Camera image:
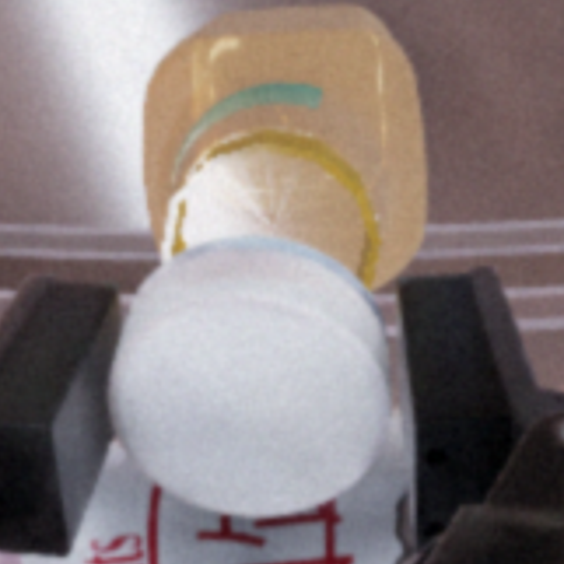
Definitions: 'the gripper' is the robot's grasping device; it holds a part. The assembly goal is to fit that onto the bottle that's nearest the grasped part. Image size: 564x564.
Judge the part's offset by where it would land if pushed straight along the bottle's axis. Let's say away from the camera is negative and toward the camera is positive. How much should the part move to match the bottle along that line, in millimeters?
+13.9 mm
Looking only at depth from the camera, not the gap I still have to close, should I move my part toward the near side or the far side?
Toward the near side.
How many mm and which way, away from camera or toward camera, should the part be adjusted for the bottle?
13.9 mm toward the camera.
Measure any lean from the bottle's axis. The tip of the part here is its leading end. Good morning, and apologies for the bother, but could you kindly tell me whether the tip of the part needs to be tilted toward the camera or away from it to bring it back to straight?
Away
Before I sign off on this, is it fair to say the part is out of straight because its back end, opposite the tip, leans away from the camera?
Yes
